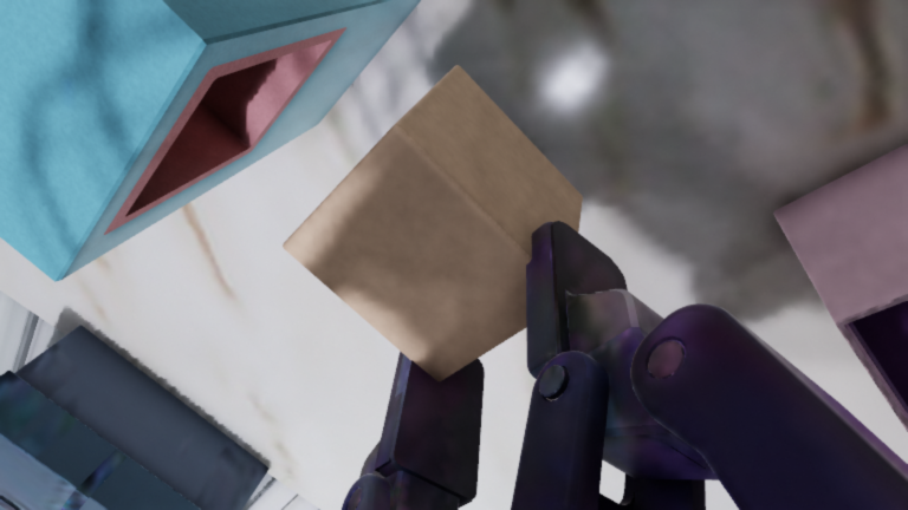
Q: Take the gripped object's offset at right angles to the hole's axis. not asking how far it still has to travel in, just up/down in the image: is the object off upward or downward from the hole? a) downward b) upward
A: b
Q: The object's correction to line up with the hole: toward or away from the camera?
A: Away
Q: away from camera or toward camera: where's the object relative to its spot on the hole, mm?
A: toward camera, 7.1 mm
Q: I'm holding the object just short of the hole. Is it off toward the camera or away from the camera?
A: It's off toward the camera.
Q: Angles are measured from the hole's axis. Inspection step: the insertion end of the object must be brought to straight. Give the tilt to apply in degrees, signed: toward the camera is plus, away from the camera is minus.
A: -2°
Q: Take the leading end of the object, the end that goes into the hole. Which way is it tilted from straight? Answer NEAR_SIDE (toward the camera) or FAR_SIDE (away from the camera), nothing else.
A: NEAR_SIDE
